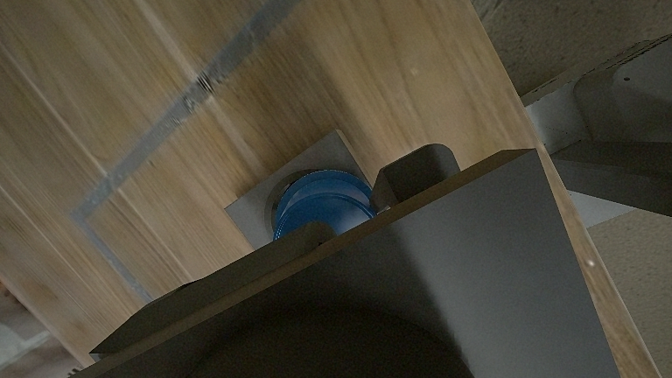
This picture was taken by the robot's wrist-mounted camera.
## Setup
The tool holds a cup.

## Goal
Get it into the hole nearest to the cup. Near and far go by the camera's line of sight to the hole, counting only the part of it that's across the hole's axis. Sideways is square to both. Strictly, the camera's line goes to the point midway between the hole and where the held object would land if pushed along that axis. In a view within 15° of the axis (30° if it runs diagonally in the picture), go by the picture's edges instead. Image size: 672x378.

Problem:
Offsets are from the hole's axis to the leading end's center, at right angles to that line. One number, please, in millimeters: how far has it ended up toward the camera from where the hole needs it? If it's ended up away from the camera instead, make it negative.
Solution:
+13.4 mm
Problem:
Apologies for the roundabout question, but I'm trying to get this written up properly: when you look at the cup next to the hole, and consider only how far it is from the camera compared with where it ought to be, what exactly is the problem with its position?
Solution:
It's too close to the camera
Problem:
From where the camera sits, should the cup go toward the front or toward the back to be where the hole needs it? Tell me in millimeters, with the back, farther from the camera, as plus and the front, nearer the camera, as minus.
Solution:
+13.4 mm
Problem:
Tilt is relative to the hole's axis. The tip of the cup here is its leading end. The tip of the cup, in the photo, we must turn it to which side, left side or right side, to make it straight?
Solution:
right
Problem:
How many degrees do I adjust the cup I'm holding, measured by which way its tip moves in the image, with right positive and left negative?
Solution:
6°
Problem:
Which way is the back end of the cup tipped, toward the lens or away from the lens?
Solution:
Toward the lens
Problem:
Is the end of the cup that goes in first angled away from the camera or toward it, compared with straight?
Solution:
away
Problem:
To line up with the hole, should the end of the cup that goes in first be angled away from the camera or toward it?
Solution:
toward
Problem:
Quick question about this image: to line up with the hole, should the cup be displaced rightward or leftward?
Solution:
It should be displaced leftward.
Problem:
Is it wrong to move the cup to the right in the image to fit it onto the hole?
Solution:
Yes
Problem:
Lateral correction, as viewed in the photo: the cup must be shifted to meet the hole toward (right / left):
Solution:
Left
